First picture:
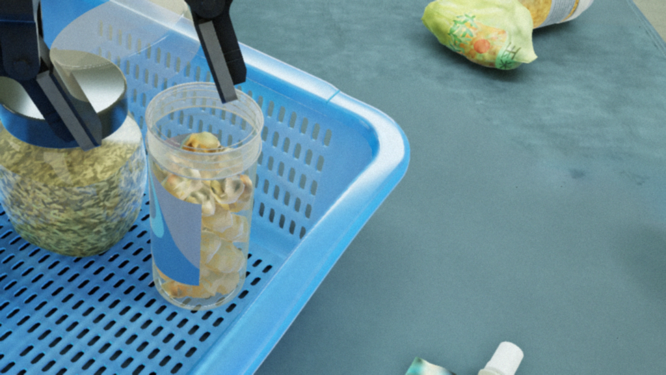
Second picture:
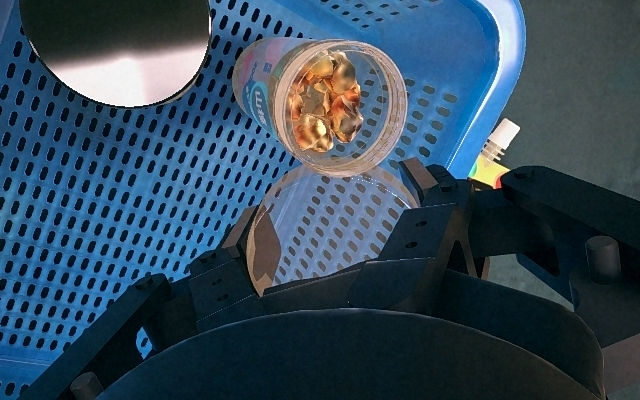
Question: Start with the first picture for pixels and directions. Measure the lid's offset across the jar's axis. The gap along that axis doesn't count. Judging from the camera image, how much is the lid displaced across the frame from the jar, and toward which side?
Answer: 30 mm toward the left
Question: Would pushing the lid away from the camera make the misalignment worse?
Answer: No
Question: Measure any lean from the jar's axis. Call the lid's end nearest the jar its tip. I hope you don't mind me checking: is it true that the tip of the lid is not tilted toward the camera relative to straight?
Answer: No
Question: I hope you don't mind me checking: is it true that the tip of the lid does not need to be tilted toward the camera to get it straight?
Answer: Yes
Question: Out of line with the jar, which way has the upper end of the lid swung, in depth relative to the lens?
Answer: Away from the lens
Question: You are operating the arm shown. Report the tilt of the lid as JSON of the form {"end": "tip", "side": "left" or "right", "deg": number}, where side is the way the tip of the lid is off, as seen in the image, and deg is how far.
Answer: {"end": "tip", "side": "right", "deg": 21.7}
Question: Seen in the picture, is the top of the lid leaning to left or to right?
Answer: left
